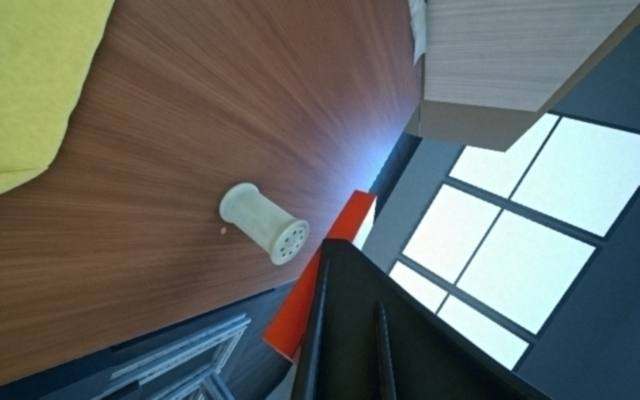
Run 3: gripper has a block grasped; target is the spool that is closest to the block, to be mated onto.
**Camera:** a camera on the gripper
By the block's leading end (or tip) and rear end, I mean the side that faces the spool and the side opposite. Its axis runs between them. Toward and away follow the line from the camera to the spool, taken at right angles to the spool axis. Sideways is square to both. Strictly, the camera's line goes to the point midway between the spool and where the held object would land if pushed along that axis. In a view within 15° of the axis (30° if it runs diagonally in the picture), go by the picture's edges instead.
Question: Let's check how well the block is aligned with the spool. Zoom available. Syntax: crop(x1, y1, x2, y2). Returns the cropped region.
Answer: crop(180, 90, 440, 350)
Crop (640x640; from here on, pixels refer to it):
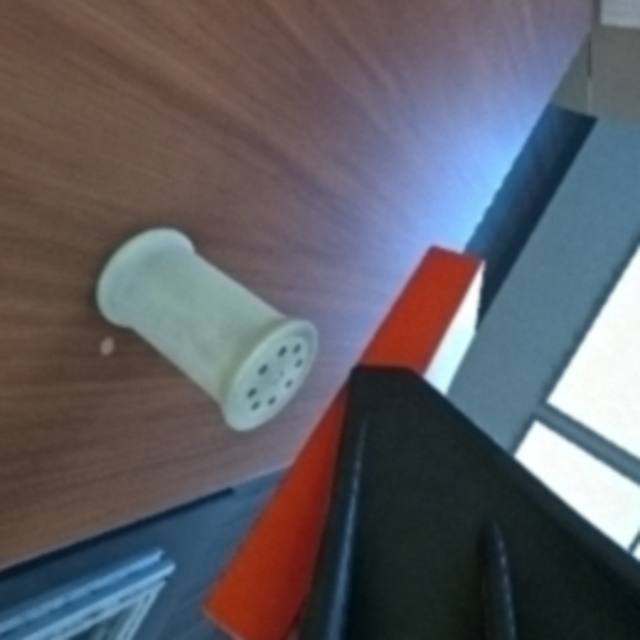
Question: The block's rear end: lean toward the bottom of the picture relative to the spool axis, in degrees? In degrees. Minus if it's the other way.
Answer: -11
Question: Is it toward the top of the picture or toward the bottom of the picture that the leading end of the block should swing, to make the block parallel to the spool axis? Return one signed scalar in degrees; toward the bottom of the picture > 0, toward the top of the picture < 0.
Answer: -11
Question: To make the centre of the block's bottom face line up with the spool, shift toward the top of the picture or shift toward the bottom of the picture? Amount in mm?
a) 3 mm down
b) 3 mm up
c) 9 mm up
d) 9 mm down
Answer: a
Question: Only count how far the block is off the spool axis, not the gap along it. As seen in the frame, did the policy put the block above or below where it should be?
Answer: Above
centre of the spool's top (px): (277, 377)
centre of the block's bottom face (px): (350, 417)
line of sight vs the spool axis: 65°
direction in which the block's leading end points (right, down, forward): [-0.87, -0.29, 0.40]
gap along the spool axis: 20 mm
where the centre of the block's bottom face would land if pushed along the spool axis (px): (283, 366)
